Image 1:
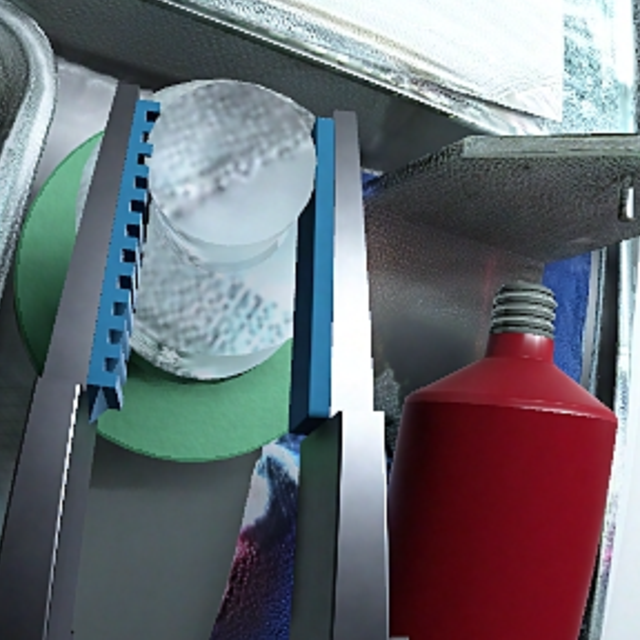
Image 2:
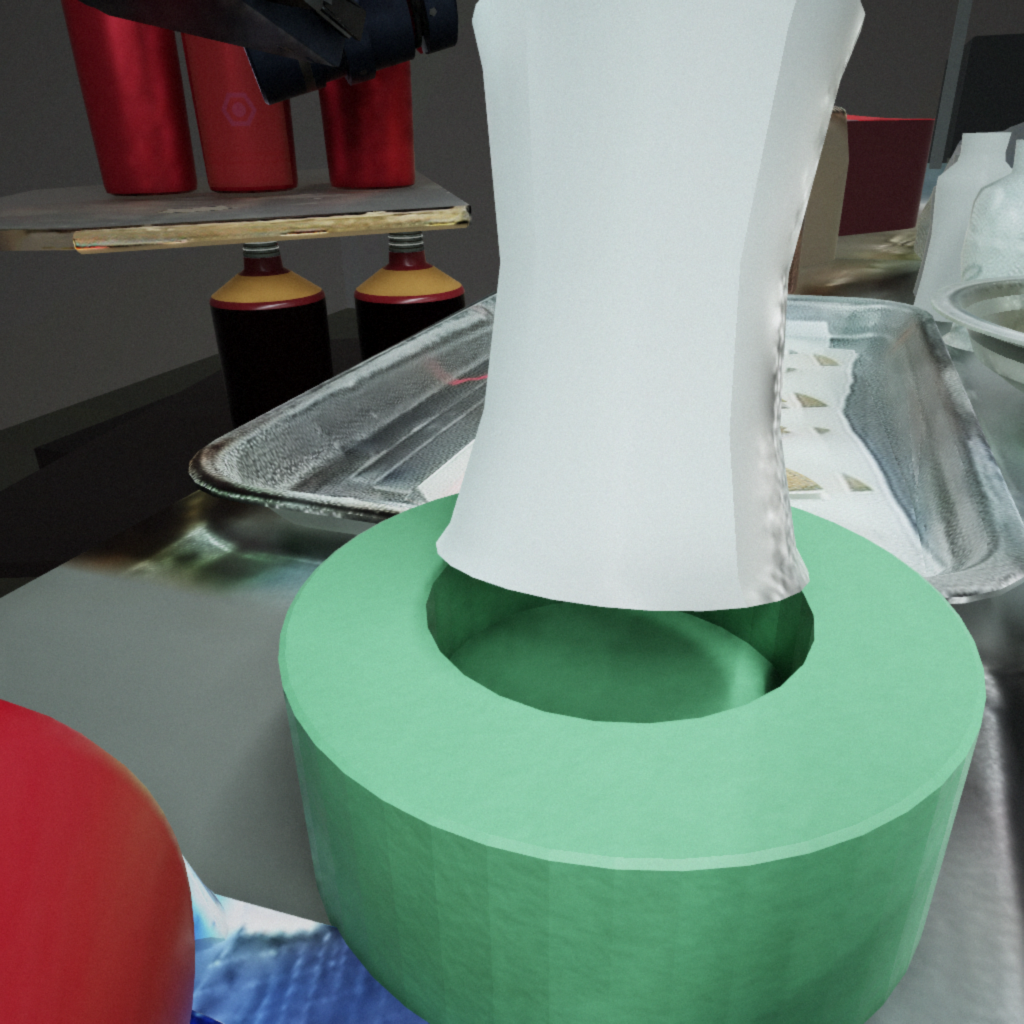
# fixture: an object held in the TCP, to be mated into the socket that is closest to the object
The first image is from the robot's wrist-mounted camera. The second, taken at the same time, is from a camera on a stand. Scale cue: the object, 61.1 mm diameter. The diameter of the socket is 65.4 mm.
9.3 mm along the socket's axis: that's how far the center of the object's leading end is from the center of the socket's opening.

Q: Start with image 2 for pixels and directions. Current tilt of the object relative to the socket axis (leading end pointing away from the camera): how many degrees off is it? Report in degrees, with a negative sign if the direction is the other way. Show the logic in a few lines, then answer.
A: If it were straight, the object would be seen about 62° from end-on
It's seen about 76° from end-on
Its back end leans 76 - 62 = 14° further from the camera, so its leading end points nearer to the camera
=> -14

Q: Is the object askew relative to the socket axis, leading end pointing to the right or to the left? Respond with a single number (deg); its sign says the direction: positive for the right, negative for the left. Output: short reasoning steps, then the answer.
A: Leading end at (617, 551)
50 mm back along its center line: (643, 241)
If it were straight, that would be at (630, 241)
The difference has a component of 14.0 px to the right
At about 6.75 px/mm, that's 14.0 / 6.75 = 2.1 mm
Its back end leans asin(2.1 / 50) = 2° that way, so its leading end points to the left
=> -2
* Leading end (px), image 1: (205, 277)
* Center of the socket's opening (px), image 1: (198, 281)
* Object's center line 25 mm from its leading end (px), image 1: (208, 262)
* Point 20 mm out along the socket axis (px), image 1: (216, 273)
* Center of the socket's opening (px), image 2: (615, 598)
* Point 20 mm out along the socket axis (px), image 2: (619, 493)
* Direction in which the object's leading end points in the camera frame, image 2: [-0.05, 0.98, 0.21]
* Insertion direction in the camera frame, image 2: [0.02, 0.91, 0.42]
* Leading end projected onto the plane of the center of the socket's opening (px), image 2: (616, 598)
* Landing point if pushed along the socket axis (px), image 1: (197, 280)
